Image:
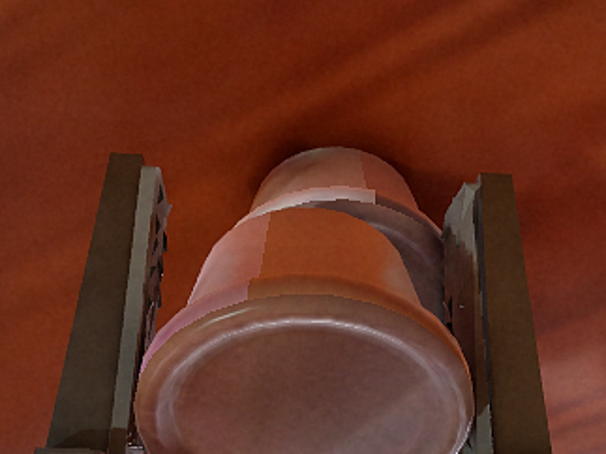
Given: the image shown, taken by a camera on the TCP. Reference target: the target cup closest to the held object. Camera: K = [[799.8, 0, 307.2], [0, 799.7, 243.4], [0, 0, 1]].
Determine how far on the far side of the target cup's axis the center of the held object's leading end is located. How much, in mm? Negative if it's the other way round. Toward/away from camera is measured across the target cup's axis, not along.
-11.2

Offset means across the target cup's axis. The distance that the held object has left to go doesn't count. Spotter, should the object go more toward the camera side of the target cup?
No

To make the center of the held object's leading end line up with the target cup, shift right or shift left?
Right

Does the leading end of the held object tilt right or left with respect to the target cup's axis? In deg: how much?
Left, 1°

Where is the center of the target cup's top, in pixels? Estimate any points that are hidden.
[335, 306]

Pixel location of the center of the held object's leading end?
[304, 287]

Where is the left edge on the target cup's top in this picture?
[208, 305]

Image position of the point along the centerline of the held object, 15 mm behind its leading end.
[304, 362]

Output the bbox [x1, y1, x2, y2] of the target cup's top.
[209, 203, 462, 391]

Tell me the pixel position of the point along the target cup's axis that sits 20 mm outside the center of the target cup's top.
[337, 401]

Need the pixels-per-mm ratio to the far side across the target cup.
4.5

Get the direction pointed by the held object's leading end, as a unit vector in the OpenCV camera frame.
[0.00, -0.61, 0.79]

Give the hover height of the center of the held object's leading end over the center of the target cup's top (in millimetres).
8.1 mm

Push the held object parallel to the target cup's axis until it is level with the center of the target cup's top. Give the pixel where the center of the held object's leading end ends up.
[305, 252]
